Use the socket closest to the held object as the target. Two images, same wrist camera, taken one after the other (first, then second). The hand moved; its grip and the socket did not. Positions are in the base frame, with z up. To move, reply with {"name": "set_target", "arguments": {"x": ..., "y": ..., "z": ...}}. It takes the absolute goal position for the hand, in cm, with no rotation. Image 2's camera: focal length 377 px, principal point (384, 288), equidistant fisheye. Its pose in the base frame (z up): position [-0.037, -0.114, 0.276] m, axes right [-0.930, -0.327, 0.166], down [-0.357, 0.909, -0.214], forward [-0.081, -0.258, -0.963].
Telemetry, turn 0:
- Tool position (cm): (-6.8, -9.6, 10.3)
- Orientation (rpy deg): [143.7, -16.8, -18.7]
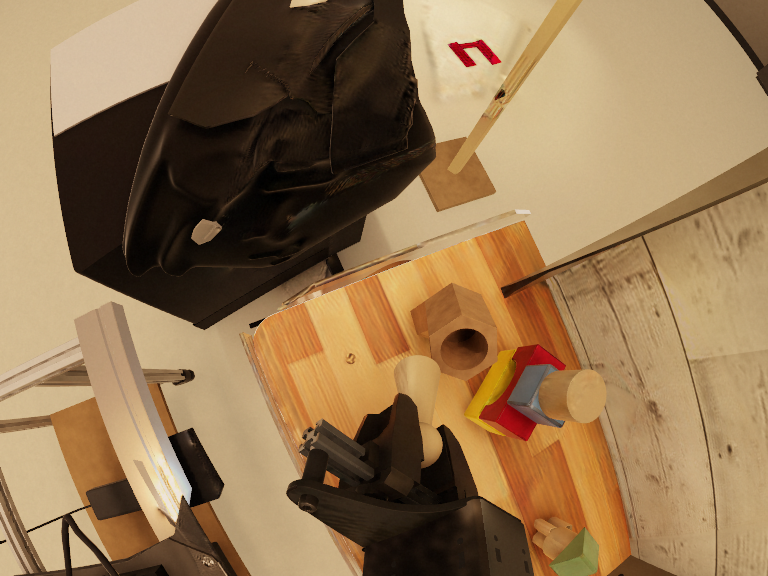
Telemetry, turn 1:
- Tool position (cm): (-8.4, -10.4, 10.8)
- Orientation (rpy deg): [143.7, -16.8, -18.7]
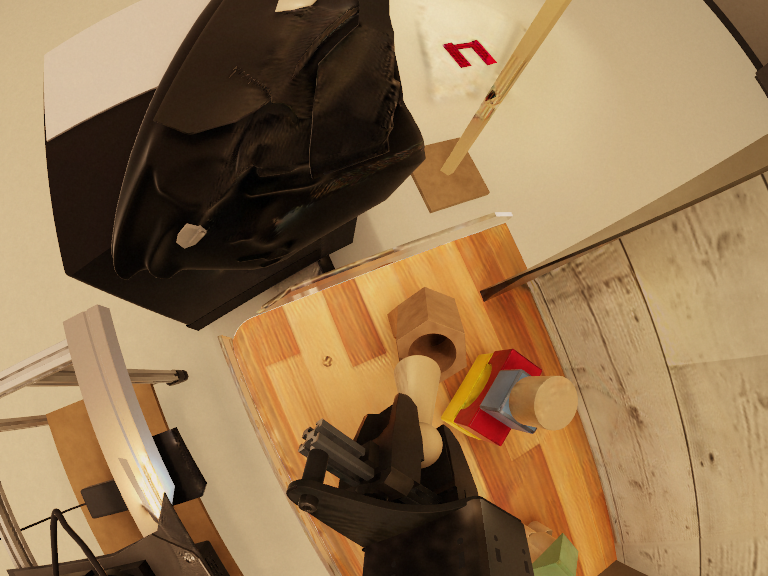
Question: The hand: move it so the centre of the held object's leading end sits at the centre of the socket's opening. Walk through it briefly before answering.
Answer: Now at (-8.4, -10.4, 10.8)
Move by (-0.7, -1.3, -1.0)
x: -8.4 - 0.7 = -9.1
y: -10.4 - 1.3 = -11.7
z: 10.8 - 1.0 = 9.8
Answer: {"name": "set_target", "arguments": {"x": -9.1, "y": -11.7, "z": 9.8}}
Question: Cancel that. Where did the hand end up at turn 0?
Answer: (-6.8, -9.6, 10.3)
